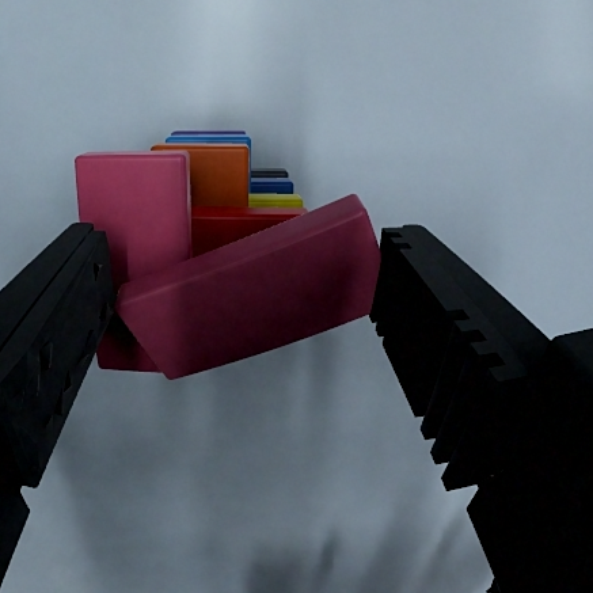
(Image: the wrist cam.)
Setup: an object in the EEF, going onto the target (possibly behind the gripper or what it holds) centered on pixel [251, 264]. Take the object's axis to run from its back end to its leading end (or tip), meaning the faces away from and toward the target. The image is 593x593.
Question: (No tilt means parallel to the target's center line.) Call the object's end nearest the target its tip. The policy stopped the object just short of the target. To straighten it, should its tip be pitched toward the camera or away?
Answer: Its tip should be pitched away from the camera.
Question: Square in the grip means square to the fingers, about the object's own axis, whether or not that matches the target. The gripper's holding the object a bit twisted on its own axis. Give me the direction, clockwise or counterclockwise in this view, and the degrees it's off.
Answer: Counterclockwise, 25°
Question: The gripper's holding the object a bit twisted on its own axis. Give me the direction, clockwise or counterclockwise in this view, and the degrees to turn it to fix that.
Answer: Clockwise, 25°
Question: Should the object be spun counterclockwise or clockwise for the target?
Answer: Clockwise
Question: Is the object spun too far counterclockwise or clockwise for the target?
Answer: Counterclockwise
